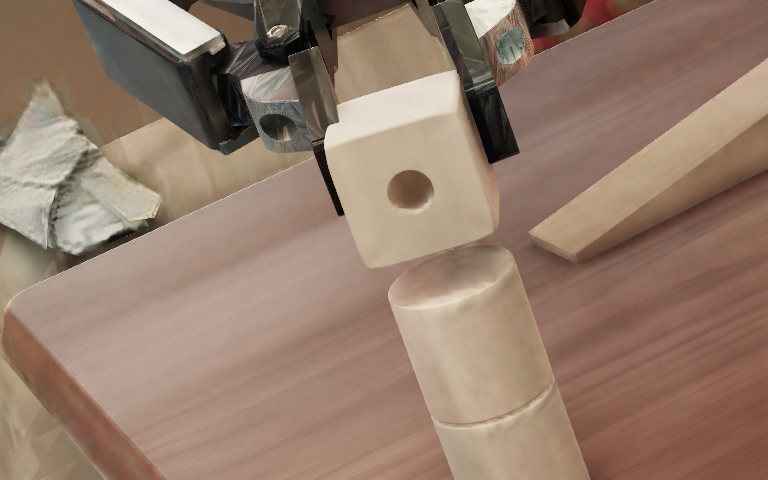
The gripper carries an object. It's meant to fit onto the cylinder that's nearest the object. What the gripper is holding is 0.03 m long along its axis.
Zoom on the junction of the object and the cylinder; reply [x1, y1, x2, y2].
[250, 50, 600, 400]
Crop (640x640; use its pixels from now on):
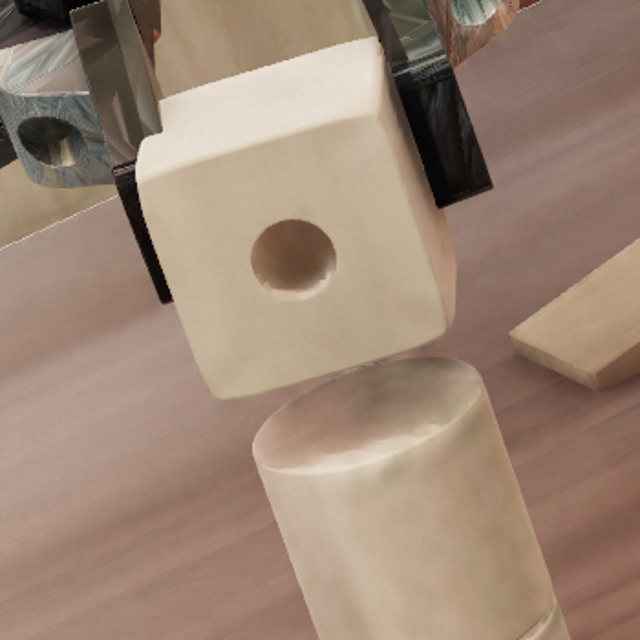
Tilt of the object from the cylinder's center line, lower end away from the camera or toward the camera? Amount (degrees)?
toward, 1 degree
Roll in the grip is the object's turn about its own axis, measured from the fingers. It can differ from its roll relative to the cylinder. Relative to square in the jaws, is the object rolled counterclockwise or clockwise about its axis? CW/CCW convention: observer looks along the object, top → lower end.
clockwise
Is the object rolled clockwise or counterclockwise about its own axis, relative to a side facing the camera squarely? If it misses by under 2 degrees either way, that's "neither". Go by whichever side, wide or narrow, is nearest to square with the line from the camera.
clockwise
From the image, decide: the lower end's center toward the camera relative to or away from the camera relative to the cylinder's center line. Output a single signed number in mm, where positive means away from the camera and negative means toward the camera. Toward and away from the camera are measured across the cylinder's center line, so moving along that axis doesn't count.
0
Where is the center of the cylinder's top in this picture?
(365, 411)
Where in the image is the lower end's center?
(338, 331)
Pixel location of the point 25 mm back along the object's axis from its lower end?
(271, 141)
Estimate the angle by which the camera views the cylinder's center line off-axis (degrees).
68 degrees
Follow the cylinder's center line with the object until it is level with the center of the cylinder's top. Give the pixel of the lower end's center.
(366, 410)
